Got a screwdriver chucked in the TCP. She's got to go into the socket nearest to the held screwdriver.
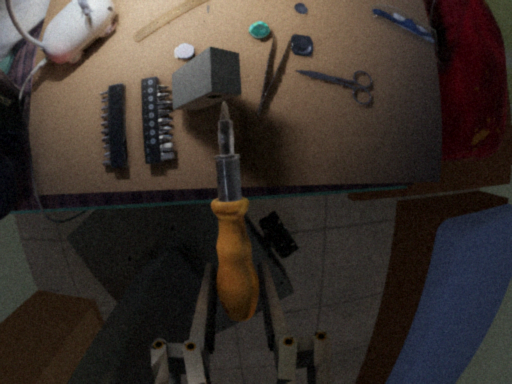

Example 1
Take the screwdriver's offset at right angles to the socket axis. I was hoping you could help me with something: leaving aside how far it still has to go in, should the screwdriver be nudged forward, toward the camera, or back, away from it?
back

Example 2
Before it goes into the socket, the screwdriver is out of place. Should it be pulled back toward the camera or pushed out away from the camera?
Pushed out

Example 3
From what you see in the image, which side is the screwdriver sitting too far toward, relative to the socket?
The right

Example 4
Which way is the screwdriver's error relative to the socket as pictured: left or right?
Right

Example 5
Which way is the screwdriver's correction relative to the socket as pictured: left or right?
Left
